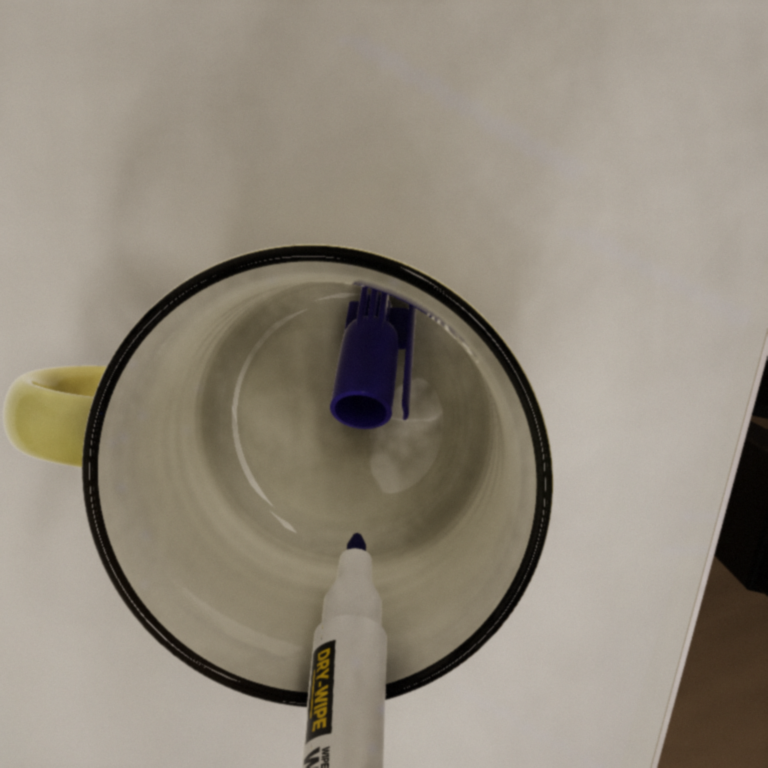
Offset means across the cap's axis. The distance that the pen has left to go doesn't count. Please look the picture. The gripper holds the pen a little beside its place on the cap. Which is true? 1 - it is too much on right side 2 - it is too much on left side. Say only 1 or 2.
1
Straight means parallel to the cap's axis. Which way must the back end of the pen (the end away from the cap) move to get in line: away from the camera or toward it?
Away from the camera
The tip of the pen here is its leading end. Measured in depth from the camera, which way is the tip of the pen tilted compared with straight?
Away from the camera
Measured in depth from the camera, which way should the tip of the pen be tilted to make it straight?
Toward the camera
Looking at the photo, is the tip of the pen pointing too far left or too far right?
It's pointing too far left.
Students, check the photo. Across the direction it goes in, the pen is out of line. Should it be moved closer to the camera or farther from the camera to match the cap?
Closer
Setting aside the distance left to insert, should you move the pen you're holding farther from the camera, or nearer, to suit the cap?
Nearer
